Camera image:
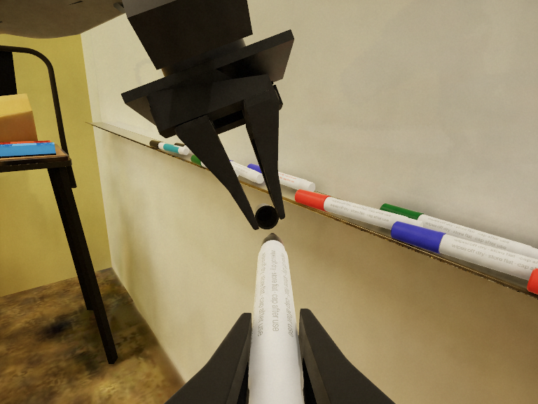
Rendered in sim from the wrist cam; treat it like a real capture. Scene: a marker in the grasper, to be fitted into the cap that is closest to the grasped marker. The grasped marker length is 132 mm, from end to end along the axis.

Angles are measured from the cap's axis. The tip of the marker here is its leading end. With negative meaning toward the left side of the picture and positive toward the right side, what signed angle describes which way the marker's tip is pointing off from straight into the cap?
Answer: +4°
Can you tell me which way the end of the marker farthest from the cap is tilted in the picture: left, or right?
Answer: Left
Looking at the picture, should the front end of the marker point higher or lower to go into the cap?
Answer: lower
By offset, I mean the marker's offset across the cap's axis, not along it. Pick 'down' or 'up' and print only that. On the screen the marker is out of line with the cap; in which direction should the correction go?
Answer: up
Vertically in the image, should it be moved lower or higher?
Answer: Higher
